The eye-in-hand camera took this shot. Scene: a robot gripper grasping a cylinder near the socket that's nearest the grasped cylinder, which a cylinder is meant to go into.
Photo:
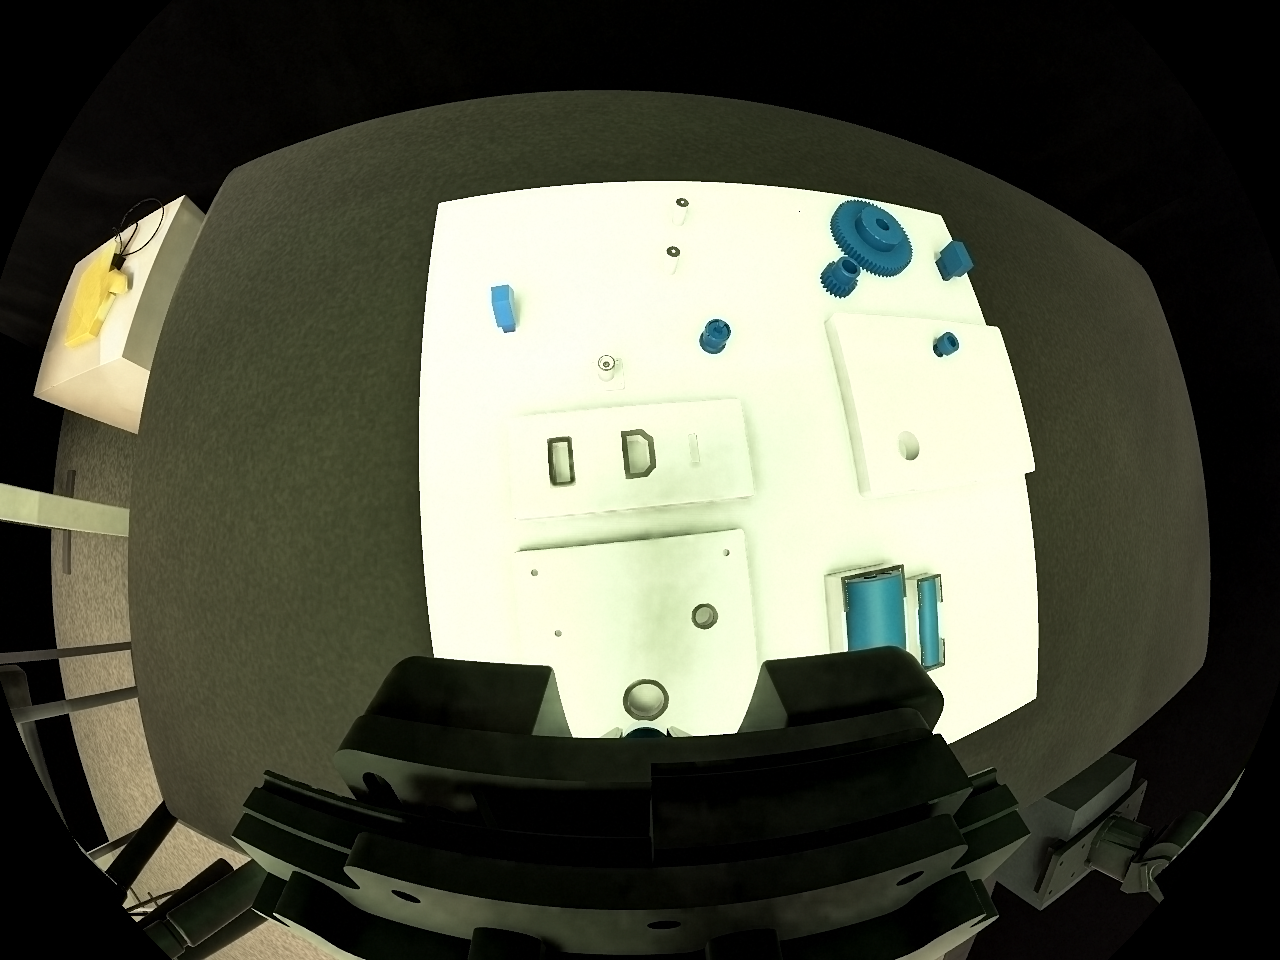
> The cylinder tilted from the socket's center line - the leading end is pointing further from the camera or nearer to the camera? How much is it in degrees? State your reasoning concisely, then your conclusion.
Leading end at (643, 739)
10 mm back along its center line: (643, 741)
If it were straight, that would be at (645, 748)
The difference has a component of 7.2 px nearer to the camera
At about 2.29 px/mm, that's 7.2 / 2.29 = 3.1 mm
Its back end leans asin(3.1 / 10) = 18° that way, so its leading end points further from the camera
So: Further, 18 degrees
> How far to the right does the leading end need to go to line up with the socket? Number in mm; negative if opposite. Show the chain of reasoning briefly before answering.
Leading end at (643, 739), socket at (646, 700)
Gap along the axis ≈ 35.5 mm
Pushed straight in, it lands at (637, 711)
Its miss has a component of 10.8 px to the left
Scale that way ≈ 2.12 px/mm
Offset = 10.8 / 2.12 = 5.1 mm
So: 5.1
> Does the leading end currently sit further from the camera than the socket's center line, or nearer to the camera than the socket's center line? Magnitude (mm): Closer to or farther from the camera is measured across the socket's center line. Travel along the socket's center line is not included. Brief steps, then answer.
Leading end at (643, 739), socket at (646, 700)
Gap along the axis ≈ 35.5 mm
Pushed straight in, it lands at (637, 711)
Its miss has a component of 8.3 px further from the camera
Scale that way ≈ 1.93 px/mm
Offset = 8.3 / 1.93 = 4.3 mm
So: Further, 4.3 mm
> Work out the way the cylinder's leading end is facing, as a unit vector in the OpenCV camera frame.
[-0.01, 0.46, 0.89]
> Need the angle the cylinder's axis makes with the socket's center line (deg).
18 degrees
